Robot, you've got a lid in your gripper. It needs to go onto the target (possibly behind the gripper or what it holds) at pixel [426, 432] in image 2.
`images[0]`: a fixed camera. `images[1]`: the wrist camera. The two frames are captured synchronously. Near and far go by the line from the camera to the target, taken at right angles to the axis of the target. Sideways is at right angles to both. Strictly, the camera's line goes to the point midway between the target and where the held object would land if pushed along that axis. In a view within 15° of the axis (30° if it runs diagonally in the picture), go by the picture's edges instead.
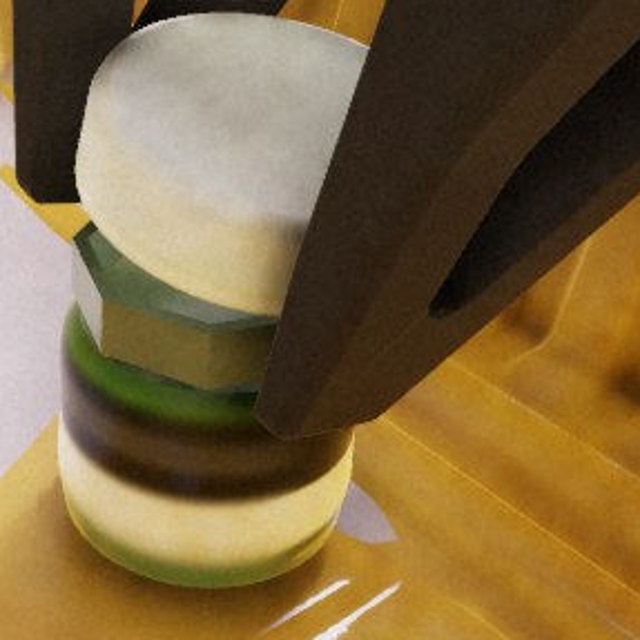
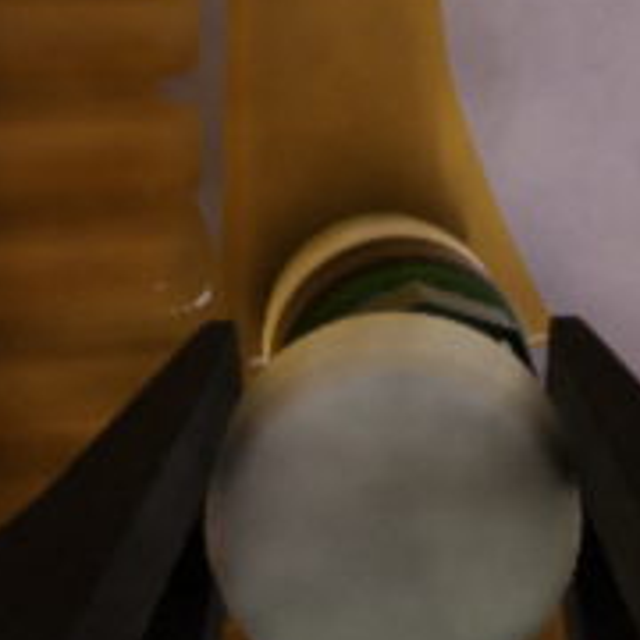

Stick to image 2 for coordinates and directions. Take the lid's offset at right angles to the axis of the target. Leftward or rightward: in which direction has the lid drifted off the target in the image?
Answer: Leftward
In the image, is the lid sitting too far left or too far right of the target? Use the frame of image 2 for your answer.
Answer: Left
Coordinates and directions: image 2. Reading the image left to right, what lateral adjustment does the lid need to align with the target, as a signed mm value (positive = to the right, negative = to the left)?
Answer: +4.4 mm
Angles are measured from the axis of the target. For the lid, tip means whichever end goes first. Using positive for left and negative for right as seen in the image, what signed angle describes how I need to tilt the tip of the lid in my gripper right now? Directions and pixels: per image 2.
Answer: 11°
